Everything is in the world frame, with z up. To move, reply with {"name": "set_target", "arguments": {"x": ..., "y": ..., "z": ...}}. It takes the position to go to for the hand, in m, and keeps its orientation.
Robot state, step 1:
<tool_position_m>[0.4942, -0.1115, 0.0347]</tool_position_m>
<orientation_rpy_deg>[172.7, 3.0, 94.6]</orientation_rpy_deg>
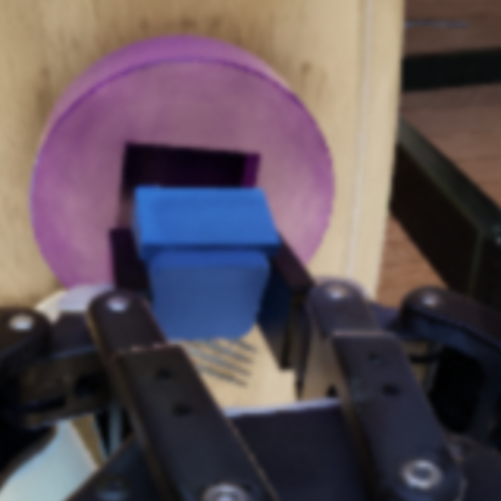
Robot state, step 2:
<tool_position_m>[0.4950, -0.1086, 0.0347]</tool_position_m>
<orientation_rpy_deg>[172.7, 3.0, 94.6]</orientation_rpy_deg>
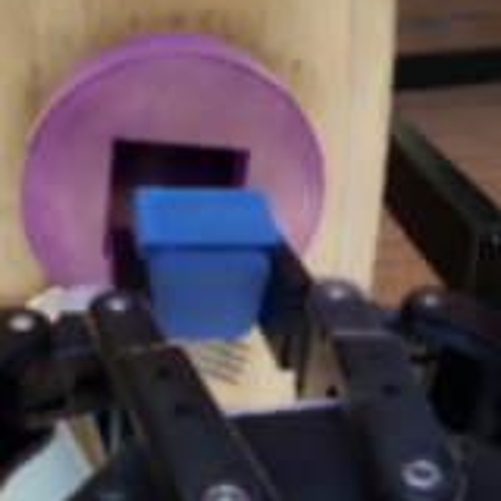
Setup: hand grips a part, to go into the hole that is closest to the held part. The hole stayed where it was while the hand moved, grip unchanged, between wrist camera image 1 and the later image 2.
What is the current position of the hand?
[0.4950, -0.1086, 0.0347]
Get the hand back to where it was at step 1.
{"name": "set_target", "arguments": {"x": 0.4942, "y": -0.1115, "z": 0.0347}}
